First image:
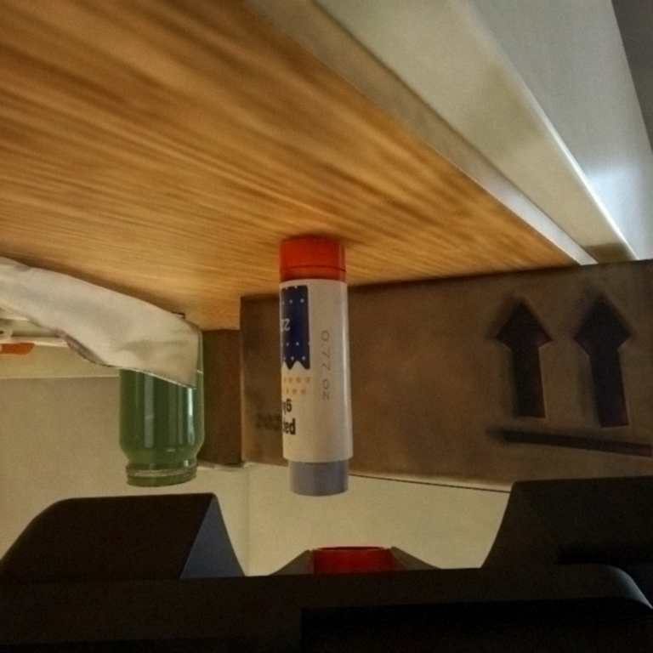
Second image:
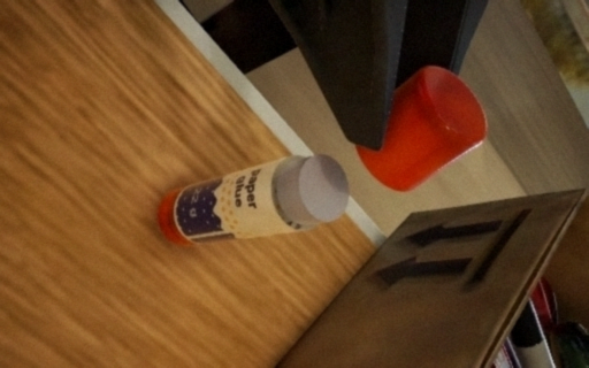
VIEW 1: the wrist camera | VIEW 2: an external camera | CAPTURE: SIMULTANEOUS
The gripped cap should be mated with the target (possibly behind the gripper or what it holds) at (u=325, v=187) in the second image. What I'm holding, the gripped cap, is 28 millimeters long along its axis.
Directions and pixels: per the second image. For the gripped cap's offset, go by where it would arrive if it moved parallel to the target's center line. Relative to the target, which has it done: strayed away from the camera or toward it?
away
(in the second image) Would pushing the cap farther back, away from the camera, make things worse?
Yes
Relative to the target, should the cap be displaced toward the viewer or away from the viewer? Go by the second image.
Toward the viewer
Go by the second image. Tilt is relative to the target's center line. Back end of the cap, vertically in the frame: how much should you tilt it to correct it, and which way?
19.3°, down
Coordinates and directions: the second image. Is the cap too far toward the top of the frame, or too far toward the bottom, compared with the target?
Too far toward the top
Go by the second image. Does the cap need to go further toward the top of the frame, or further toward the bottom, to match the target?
Further toward the bottom
